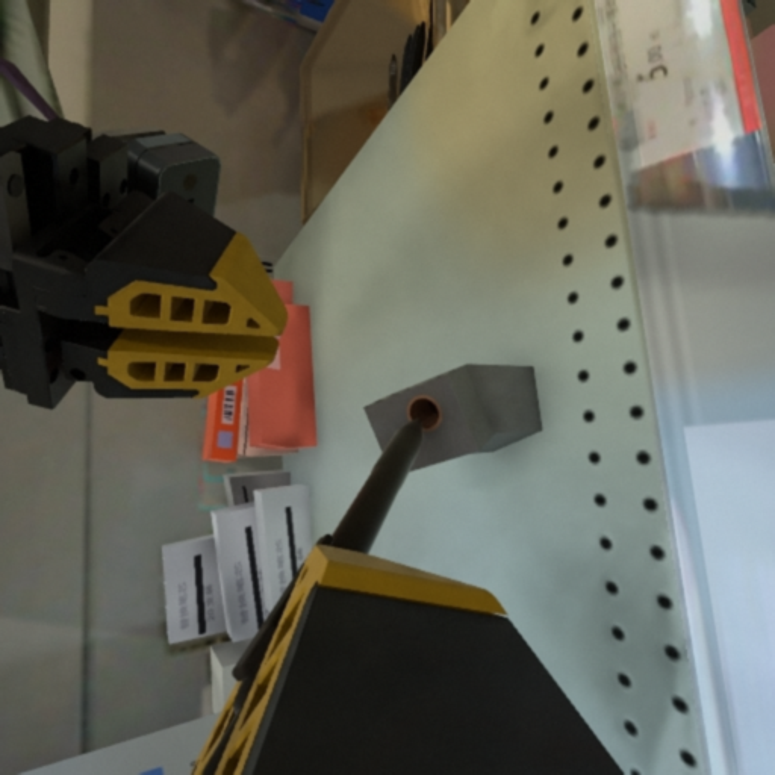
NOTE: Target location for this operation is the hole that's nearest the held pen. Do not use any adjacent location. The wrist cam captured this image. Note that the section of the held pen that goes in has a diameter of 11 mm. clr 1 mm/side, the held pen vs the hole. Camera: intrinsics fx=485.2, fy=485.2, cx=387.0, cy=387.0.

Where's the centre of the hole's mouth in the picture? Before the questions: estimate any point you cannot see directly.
(424, 413)
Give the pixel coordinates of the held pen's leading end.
(417, 422)
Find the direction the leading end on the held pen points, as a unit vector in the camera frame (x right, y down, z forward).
[0.27, -0.30, 0.91]
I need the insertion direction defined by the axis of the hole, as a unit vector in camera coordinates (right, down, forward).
[0.44, -0.20, 0.87]
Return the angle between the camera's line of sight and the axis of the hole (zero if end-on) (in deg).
27
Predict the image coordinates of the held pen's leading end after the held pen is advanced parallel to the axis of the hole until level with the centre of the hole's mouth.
(420, 420)
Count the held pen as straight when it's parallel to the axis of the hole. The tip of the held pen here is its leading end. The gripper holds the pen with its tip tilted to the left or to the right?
The tip is tilted to the left.
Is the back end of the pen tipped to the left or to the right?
right
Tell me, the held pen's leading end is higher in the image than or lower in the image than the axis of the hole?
Lower
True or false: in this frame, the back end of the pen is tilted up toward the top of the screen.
False
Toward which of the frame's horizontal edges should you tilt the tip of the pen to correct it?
Toward the bottom edge
